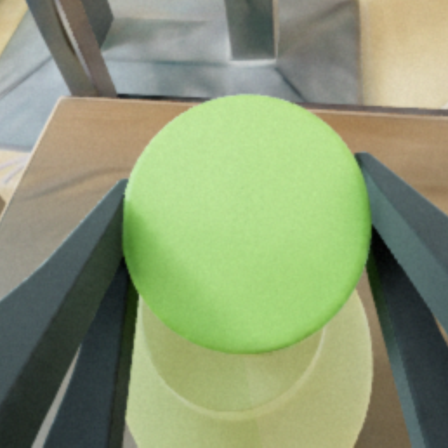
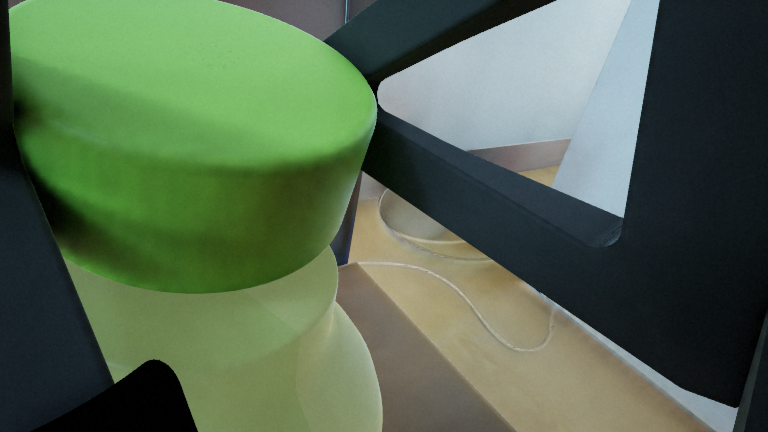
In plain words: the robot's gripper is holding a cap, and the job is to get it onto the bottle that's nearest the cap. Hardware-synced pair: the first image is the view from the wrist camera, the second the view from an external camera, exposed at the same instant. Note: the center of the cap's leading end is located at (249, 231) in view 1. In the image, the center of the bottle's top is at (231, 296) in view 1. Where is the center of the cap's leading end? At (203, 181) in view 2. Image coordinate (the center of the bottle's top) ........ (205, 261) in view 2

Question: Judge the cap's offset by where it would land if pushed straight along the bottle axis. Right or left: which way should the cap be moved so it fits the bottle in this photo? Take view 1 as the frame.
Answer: left
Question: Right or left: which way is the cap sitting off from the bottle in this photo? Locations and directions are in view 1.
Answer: right
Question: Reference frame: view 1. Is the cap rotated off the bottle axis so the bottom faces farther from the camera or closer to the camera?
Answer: Farther
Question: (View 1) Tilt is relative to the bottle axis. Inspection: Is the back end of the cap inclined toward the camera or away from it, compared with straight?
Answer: The back end is inclined 11° toward the camera.
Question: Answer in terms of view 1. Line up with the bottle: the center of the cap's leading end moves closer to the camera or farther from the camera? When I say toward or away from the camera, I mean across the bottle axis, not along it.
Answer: Closer
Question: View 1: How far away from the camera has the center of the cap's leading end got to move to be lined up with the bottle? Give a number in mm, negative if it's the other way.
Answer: -10.2
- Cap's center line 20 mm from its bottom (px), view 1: (244, 208)
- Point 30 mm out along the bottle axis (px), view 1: (217, 242)
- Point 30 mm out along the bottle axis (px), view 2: (198, 63)
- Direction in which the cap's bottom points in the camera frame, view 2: [-0.31, 0.73, 0.61]
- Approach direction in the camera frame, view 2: [-0.18, 0.84, 0.52]
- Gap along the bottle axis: 7.3 mm
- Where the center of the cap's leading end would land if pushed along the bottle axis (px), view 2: (204, 217)
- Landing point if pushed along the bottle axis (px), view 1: (251, 244)
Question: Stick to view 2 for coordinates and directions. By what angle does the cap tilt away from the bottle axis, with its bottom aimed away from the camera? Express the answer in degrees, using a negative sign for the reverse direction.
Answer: 10
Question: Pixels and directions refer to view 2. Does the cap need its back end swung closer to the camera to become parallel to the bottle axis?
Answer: No
